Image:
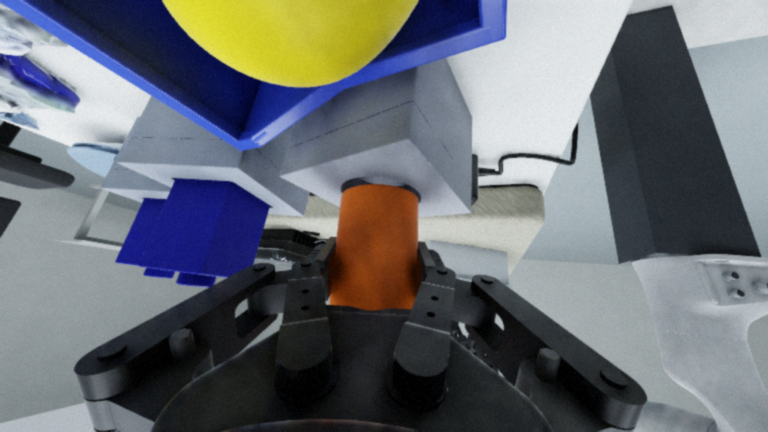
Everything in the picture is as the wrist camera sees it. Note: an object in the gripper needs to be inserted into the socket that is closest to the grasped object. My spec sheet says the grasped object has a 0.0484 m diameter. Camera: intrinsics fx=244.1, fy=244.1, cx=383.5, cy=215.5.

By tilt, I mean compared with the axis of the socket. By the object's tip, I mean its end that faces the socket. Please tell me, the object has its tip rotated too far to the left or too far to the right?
Too far to the left.
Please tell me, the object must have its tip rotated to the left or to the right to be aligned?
To the right.
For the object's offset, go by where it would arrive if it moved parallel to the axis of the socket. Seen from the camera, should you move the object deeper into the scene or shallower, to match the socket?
Deeper
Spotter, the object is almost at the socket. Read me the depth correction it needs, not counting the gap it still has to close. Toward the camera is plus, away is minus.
-5 mm
